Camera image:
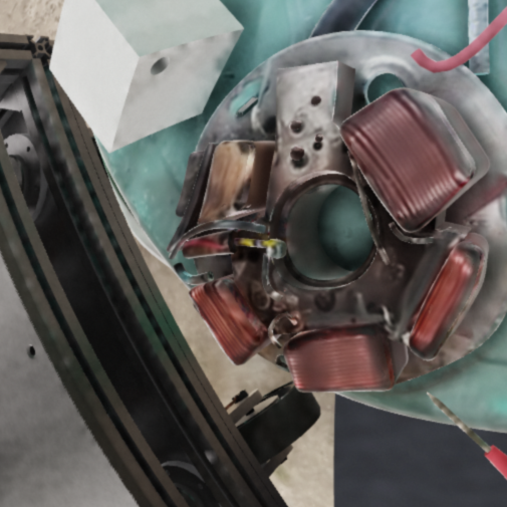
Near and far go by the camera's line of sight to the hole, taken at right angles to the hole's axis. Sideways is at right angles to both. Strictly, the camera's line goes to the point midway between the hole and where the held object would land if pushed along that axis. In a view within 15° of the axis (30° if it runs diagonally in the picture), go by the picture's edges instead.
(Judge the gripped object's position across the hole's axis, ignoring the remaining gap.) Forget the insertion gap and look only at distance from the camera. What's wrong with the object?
Too close to the camera.

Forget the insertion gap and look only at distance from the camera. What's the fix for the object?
Move it away from the camera.

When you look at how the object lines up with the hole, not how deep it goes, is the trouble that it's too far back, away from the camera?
No

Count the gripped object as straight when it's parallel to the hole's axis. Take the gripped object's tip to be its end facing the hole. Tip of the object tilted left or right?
Left

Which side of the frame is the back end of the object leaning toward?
Right

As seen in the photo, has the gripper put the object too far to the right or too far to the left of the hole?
It has put it too far to the left.
